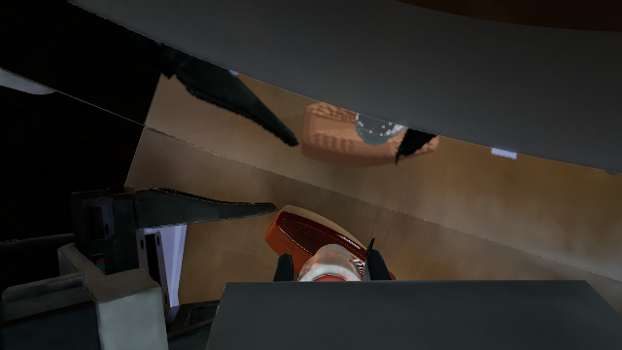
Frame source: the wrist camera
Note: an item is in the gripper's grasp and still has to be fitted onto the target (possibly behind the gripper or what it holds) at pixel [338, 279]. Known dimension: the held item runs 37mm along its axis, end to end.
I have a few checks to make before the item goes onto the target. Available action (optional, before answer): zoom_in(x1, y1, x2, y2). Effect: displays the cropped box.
zoom_in(270, 230, 390, 350)
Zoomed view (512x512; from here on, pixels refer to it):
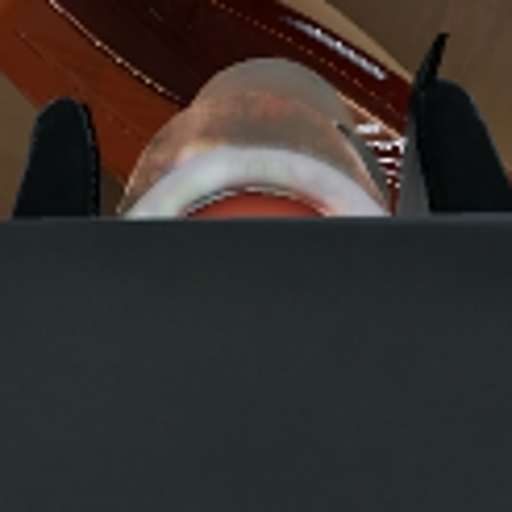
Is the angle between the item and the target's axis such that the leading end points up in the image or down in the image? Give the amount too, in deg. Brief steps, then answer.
Leading end at [250, 219]
10 mm back along its center line: [251, 240]
If it were straight, that would be at [258, 247]
The difference has a component of 6.8 px up in the image
At about 11.98 px/mm, that's 6.8 / 11.98 = 0.6 mm
Its rear end leans asin(0.6 / 10) = 3° that way, so its leading end points down in the image
=> 3 degrees down
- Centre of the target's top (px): [293, 210]
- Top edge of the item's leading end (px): [250, 91]
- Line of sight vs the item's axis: 10 degrees
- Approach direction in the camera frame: [-0.03, 0.03, 1.00]
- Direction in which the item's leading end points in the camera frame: [0.03, 0.09, 1.00]
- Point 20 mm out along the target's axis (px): [317, 268]
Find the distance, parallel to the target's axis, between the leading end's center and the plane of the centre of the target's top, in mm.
Can't tell exactly when looking along the axis: roughly 0 to 9 mm. A side view would settle it.
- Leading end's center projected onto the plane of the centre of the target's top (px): [248, 212]
